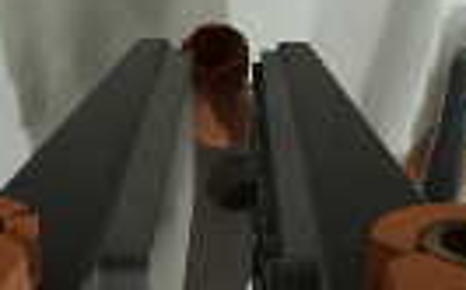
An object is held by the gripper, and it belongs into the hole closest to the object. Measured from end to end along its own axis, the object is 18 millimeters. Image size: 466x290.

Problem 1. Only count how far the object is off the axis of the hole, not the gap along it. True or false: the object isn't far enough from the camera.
True
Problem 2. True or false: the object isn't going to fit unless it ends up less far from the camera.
False
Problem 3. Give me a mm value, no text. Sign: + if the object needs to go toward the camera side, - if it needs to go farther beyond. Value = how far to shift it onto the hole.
-3.5
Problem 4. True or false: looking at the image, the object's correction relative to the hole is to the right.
False
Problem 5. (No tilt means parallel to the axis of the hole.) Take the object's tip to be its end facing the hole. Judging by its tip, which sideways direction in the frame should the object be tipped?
Right
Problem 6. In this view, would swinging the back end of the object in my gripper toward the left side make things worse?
No
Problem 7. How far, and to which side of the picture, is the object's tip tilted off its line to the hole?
6.7° to the left
